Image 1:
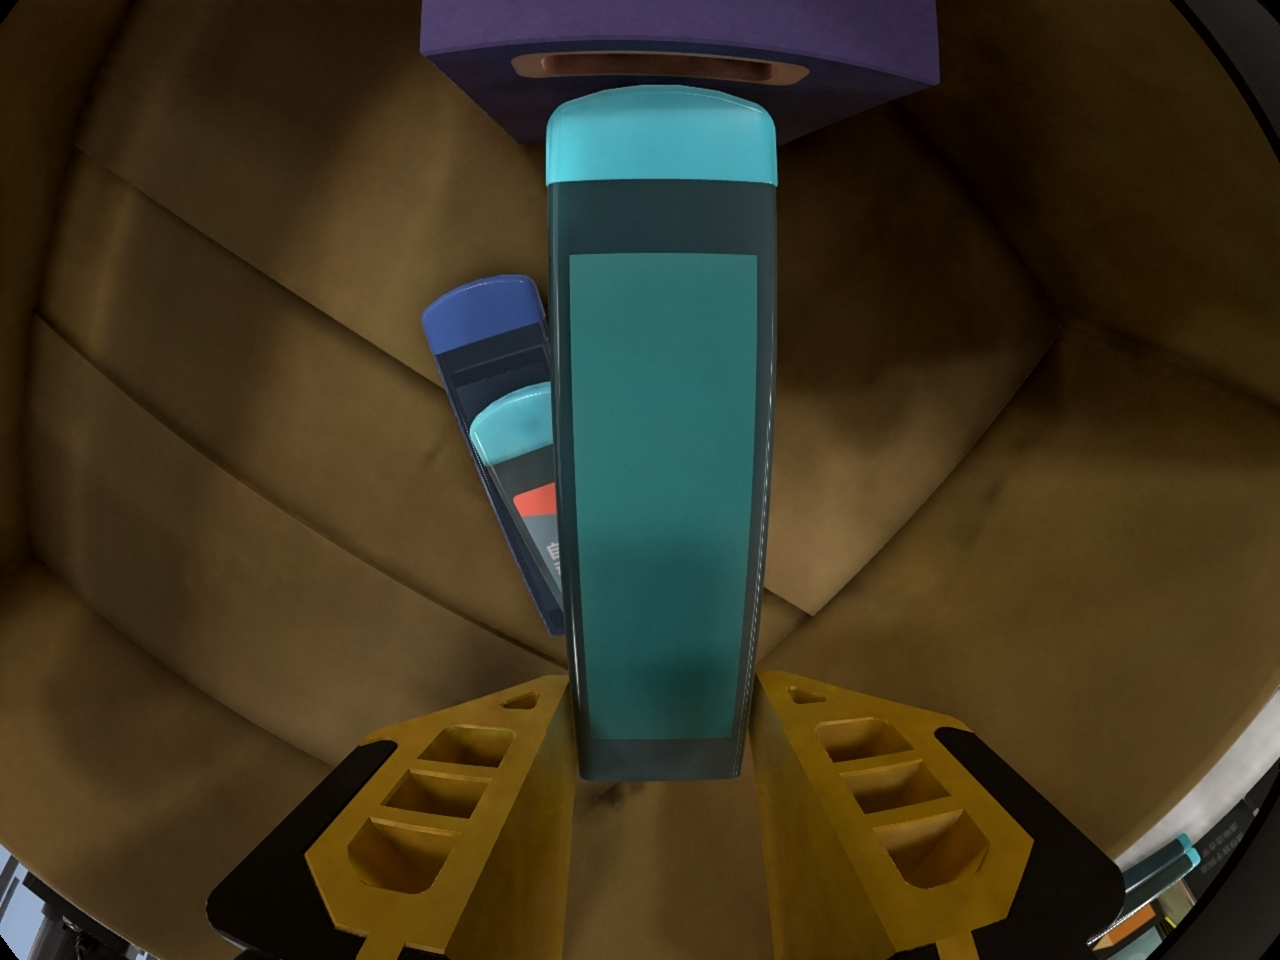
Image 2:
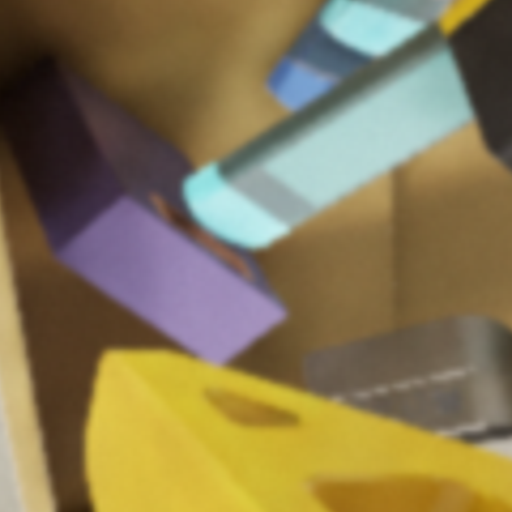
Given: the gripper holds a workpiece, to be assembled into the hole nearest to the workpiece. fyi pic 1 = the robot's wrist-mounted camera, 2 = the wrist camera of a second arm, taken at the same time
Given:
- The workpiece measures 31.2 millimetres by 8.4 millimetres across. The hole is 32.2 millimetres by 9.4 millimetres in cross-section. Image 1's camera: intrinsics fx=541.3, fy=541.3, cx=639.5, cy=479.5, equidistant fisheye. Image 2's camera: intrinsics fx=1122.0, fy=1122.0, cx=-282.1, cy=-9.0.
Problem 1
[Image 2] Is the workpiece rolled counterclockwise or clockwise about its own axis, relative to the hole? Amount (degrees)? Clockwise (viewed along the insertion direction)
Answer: 4° counterclockwise
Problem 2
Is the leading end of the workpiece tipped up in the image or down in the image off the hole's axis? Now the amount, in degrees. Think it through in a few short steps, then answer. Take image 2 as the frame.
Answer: Leading end at (209, 223)
50 mm back along its center line: (367, 125)
If it were straight, that would be at (353, 104)
The difference has a component of 25.3 px down in the image
At about 4.2 px/mm, that's 25.3 / 4.2 = 6.0 mm
Its tail end leans asin(6.0 / 50) = 7° that way, so its leading end points up in the image
Final answer: 7° up
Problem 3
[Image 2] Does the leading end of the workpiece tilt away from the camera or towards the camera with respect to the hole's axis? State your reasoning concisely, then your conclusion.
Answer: If it were straight, the workpiece would be seen about 78° from end-on
It's seen about 70° from end-on
Its tail end leans 78 - 70 = 8° towards the camera, so its leading end points away from the camera
Final answer: away
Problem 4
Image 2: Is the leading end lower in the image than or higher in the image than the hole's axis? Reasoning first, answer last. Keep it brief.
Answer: Leading end at (209, 223), hole at (202, 237)
Gap along the axis ≈ 3.7 mm
Pushed straight in, it lands at (199, 231)
Its miss has a component of 7.0 px up in the image
Scale that way ≈ 3.87 px/mm
Offset = 7.0 / 3.87 = 1.8 mm
Final answer: higher
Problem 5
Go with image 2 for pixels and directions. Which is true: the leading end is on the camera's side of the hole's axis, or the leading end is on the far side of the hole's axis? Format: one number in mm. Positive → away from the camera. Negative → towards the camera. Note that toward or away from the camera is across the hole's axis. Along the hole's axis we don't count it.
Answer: 1.8
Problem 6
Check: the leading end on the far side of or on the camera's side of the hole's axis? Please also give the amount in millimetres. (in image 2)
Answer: 1.8 mm to the far side
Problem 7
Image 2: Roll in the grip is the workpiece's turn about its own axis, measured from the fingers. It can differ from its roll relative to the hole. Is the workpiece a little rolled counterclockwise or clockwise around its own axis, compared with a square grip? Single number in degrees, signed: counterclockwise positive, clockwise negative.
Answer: -1
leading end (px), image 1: (660, 92)
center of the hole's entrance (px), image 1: (661, 64)
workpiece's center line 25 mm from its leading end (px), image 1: (662, 257)
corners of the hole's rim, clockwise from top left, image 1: (538, 56), (786, 65), (766, 82), (546, 75)
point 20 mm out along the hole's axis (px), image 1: (661, 199)
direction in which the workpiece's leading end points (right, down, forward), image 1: [-0.01, -0.96, -0.27]
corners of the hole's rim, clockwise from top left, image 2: (158, 198), (234, 254), (247, 276), (170, 219)
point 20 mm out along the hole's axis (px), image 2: (258, 191)
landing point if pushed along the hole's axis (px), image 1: (660, 69)
